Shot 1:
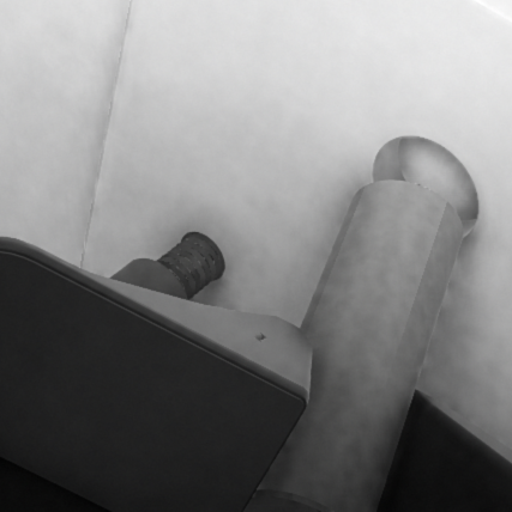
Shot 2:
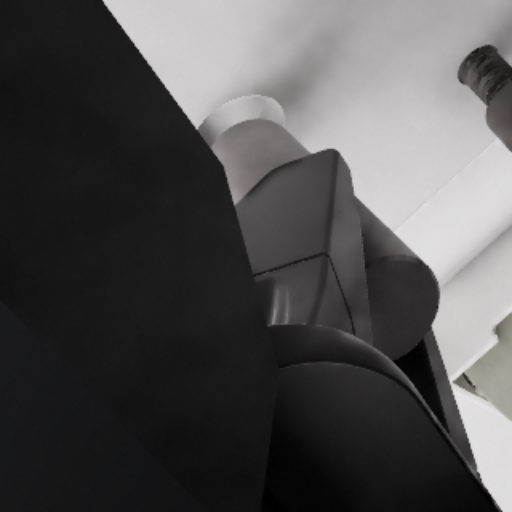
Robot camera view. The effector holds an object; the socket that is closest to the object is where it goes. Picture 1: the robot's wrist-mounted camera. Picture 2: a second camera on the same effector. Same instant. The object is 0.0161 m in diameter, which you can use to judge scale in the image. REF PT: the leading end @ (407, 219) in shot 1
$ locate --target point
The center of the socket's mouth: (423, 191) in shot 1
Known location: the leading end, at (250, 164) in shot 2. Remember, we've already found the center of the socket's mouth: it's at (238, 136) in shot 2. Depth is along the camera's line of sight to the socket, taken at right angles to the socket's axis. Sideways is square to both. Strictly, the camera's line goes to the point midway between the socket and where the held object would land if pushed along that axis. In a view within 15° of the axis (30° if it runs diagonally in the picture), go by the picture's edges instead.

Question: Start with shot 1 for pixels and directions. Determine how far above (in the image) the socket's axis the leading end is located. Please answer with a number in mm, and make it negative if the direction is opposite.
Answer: -1.3
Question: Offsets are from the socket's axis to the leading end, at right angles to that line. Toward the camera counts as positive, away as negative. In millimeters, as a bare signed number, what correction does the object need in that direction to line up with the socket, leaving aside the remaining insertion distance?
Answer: -1.1
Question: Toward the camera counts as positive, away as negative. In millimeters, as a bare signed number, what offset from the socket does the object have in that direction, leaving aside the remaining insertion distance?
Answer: 1.1
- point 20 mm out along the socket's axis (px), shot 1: (347, 262)
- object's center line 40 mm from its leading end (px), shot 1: (318, 466)
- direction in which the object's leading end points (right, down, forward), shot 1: [0.25, -0.64, 0.73]
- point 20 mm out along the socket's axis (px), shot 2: (293, 216)
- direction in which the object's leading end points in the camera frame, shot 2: [-0.39, -0.38, 0.84]
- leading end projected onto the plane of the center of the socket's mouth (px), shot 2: (231, 135)
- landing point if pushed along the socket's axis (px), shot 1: (433, 194)
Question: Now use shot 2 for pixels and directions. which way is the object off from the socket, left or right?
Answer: left
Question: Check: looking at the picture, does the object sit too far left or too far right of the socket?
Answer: Too far left
